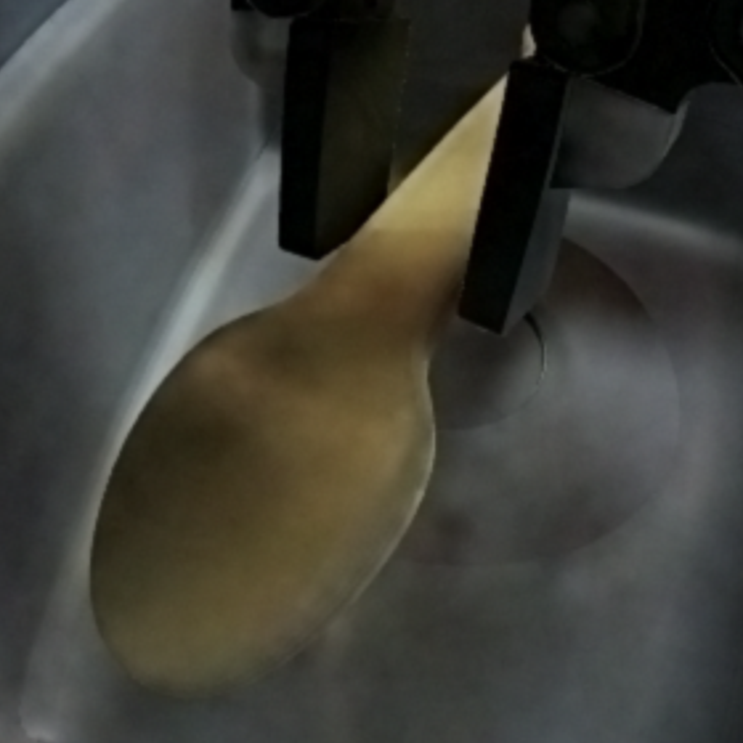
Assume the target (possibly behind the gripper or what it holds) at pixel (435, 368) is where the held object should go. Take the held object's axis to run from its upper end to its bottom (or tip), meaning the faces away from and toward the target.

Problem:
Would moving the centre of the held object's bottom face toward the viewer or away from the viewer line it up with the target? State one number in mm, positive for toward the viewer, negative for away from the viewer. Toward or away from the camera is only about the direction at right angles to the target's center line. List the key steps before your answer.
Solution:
Bottom at [448, 256], target at [435, 368]
Gap along the axis ≈ 34.4 mm
Pushed straight on, it lands at [458, 364]
Its miss has a component of 1.9 px away from the viewer
Scale that way ≈ 4.07 px/mm
Offset = 1.9 / 4.07 = 0.5 mm
=> 0.5
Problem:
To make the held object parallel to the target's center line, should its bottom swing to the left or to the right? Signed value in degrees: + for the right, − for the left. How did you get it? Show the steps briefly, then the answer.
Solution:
Bottom at [448, 256]
10 mm back along its center line: [446, 214]
If it were straight, that would be at [444, 215]
The difference has a component of 1.7 px to the right
At about 6.65 px/mm, that's 1.7 / 6.65 = 0.3 mm
Its upper end leans asin(0.3 / 10) = 2° that way, so its bottom points to the left
=> 2
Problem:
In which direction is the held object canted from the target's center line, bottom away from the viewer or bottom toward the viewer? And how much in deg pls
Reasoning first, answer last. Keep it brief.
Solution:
Bottom at [448, 256]
10 mm back along its center line: [446, 214]
If it were straight, that would be at [444, 215]
The difference has a component of 0.3 px away from the viewer
At about 4.57 px/mm, that's 0.3 / 4.57 = 0.1 mm
Its upper end leans asin(0.1 / 10) = 1° that way, so its bottom points toward the viewer
=> 1° toward
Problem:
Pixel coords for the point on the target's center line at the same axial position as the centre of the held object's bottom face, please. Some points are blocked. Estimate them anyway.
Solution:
[420, 261]
